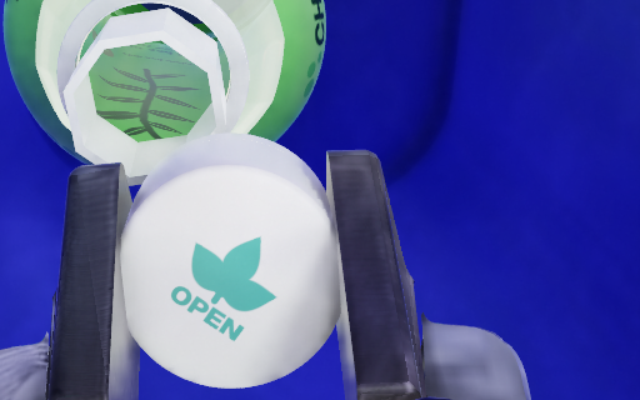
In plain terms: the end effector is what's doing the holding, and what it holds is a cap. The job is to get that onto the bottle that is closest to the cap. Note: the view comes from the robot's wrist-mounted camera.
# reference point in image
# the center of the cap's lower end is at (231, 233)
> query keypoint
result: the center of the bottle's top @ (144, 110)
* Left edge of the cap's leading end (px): (129, 223)
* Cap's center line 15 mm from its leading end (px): (229, 265)
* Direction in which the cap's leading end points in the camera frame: [0.08, -0.18, 0.98]
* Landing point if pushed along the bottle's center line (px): (230, 210)
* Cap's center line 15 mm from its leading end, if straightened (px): (232, 279)
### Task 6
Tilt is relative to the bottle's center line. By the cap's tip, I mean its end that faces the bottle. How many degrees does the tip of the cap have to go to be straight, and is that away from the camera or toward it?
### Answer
7°, toward the camera
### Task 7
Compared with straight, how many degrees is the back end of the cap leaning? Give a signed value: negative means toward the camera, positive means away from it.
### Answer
-7°
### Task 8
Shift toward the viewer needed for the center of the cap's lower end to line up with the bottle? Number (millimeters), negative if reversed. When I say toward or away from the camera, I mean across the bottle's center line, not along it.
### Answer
14.9
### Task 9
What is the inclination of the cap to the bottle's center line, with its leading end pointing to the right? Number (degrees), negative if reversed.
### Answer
2
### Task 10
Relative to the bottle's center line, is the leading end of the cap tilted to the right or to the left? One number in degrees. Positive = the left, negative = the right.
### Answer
-2
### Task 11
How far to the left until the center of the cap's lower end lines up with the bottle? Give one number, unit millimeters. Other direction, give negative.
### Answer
14.3
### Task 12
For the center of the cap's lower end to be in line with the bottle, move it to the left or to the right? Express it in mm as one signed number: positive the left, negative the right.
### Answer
14.3
